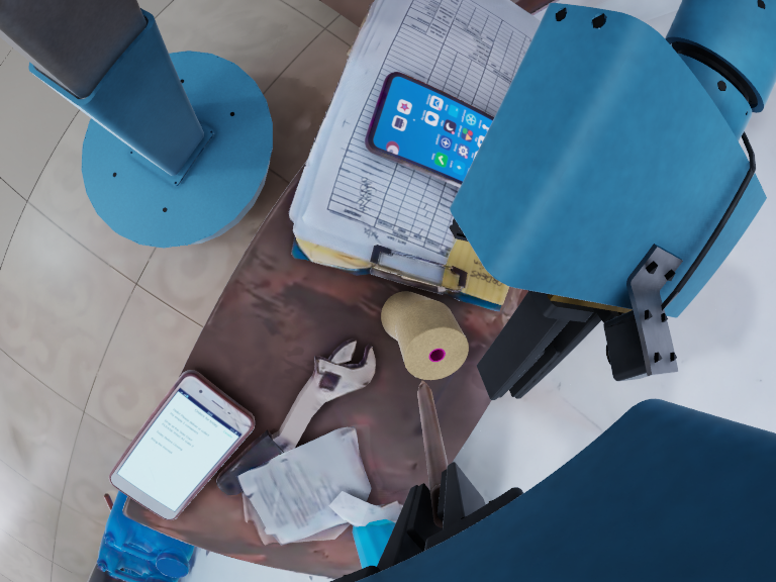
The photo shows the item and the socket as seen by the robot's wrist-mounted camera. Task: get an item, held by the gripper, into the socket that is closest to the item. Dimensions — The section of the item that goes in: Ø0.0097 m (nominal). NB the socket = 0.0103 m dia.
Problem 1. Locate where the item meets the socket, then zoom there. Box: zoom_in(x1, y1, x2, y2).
zoom_in(340, 310, 450, 420)
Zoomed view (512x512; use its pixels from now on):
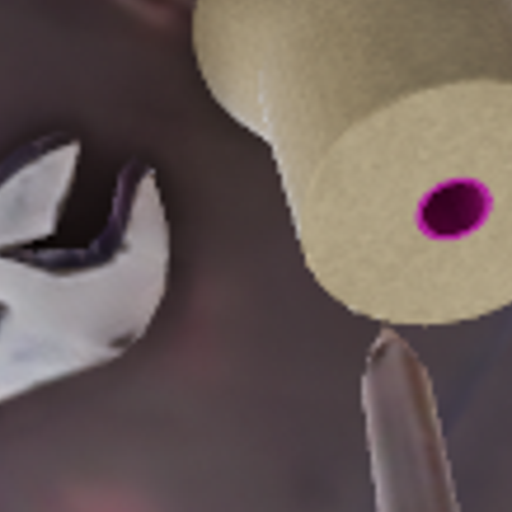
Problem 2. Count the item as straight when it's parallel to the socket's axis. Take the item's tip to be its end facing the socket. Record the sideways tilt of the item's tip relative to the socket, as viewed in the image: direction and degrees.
Right, 2°
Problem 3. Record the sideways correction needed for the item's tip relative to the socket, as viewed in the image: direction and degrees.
Left, 2°
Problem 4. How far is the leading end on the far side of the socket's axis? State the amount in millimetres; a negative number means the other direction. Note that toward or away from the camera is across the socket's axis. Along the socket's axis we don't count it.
10
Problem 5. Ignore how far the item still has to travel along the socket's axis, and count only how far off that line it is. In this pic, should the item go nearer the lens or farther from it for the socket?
Nearer
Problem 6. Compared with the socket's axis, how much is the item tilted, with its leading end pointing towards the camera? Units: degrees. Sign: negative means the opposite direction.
-21
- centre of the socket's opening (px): (454, 209)
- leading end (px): (385, 328)
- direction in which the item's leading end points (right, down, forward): [0.02, -0.15, 0.99]
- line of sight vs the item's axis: 24 deg
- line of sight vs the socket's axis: 41 deg
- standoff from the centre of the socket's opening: 10 mm
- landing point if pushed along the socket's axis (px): (372, 290)
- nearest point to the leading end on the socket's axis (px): (470, 247)
